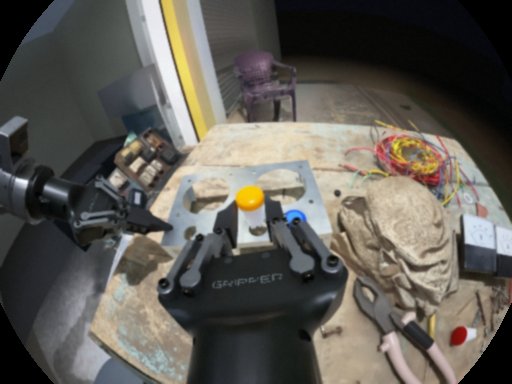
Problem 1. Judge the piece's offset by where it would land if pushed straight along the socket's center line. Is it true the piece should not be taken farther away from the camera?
Yes

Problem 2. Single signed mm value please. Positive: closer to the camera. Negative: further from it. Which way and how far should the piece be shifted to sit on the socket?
3

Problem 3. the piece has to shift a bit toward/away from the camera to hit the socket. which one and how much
toward, 3 mm
